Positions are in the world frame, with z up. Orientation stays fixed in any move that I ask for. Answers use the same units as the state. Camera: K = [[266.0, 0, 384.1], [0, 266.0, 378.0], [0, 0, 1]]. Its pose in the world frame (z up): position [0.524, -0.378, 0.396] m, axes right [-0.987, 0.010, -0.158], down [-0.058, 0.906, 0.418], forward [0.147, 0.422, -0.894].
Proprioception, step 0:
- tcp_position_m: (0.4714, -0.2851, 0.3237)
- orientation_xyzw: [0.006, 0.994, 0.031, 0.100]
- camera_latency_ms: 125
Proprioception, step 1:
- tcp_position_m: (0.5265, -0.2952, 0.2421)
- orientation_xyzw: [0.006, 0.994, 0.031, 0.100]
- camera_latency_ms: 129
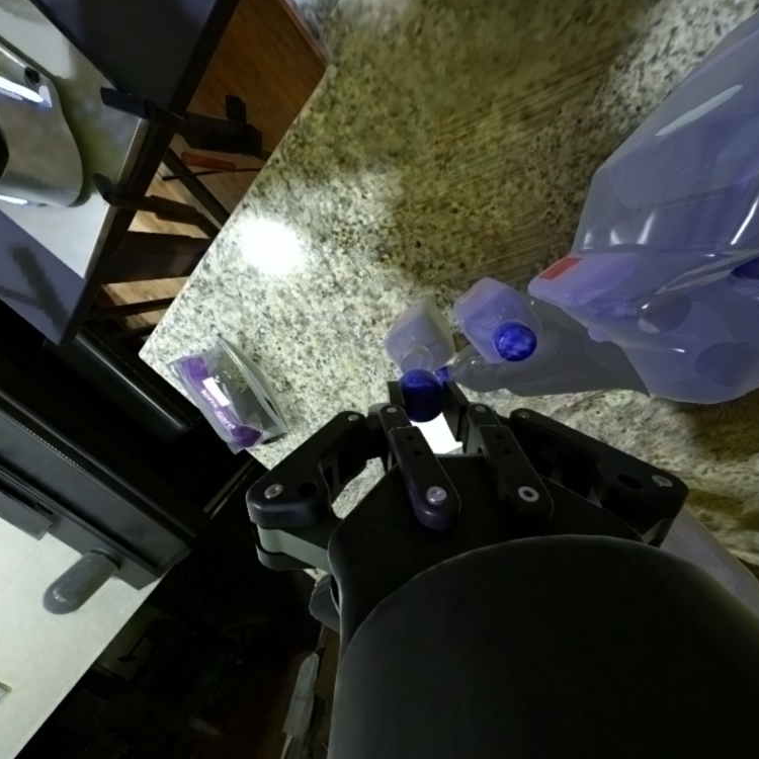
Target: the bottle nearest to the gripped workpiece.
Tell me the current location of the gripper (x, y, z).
(0.5265, -0.2952, 0.2421)

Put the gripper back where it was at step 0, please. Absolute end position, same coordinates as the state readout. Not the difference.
(0.4714, -0.2851, 0.3237)

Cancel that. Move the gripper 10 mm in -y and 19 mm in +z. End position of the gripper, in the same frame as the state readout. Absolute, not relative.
(0.5265, -0.3052, 0.2611)

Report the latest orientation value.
[0.006, 0.994, 0.031, 0.100]
